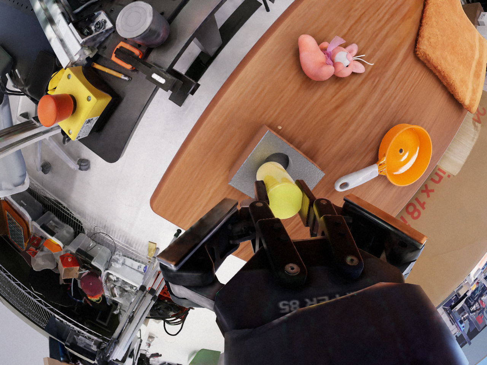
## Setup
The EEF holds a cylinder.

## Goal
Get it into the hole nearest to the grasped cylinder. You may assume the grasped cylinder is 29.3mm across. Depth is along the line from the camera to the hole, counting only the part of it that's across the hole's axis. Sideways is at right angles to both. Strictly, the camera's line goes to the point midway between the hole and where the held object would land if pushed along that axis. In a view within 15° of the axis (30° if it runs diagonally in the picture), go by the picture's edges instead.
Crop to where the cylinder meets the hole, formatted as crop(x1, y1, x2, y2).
crop(220, 140, 340, 260)
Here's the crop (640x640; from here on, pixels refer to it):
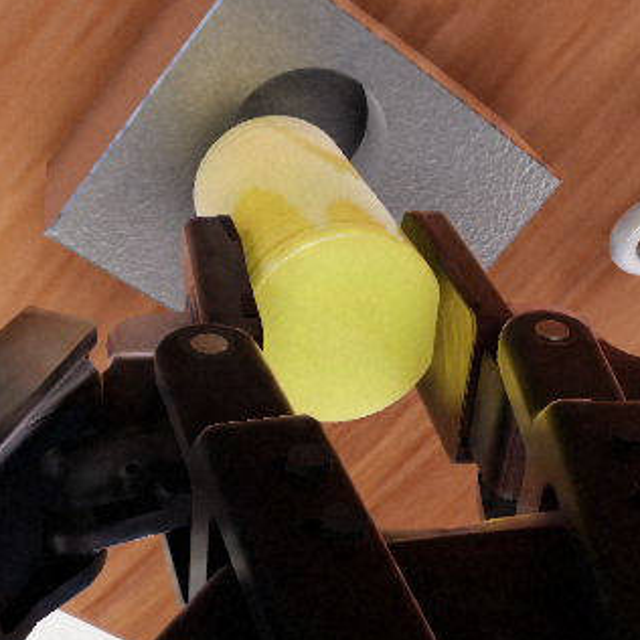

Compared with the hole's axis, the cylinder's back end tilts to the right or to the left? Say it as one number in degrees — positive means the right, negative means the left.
2

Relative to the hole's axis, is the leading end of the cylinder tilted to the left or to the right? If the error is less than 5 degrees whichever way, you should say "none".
none

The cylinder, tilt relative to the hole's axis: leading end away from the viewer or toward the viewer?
Away

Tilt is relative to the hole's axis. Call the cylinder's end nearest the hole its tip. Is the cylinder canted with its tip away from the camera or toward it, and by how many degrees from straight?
Tip away from the camera, 4°
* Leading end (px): (271, 191)
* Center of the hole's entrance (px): (307, 147)
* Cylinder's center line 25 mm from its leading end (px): (297, 239)
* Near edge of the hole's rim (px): (274, 76)
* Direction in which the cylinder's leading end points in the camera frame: [-0.04, -0.35, 0.94]
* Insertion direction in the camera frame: [-0.05, -0.43, 0.90]
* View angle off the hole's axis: 24 degrees
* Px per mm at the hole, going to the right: 5.2
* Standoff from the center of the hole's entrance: 7.6 mm
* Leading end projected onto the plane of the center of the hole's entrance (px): (265, 175)
